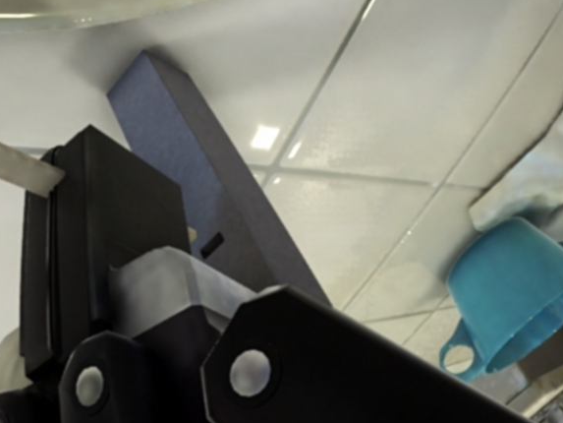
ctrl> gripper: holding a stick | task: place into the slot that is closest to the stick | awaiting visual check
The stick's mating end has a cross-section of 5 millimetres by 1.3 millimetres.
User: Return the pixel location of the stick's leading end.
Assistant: [188, 241]

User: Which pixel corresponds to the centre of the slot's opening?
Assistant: [211, 245]

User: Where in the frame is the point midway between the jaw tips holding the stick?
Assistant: [103, 173]

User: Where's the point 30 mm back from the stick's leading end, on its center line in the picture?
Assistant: [67, 191]

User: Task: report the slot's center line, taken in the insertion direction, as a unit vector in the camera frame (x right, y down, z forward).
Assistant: [0.69, 0.24, 0.68]

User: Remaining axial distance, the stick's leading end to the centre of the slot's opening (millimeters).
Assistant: 12.5 mm

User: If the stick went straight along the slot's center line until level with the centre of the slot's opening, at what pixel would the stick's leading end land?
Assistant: [231, 254]

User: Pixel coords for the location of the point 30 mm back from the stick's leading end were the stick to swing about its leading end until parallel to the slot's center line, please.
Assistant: [53, 198]

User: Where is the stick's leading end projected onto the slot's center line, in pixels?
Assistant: [168, 232]

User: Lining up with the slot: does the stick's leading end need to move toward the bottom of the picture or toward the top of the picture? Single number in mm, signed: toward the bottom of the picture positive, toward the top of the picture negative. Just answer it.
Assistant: -0.5

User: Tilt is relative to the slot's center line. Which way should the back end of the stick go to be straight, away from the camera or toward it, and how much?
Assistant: Away from the camera, 5 degrees.

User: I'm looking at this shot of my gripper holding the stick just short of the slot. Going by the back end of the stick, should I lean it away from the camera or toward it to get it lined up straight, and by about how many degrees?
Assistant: Away from the camera, 5°

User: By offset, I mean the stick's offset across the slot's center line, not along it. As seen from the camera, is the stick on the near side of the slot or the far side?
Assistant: near
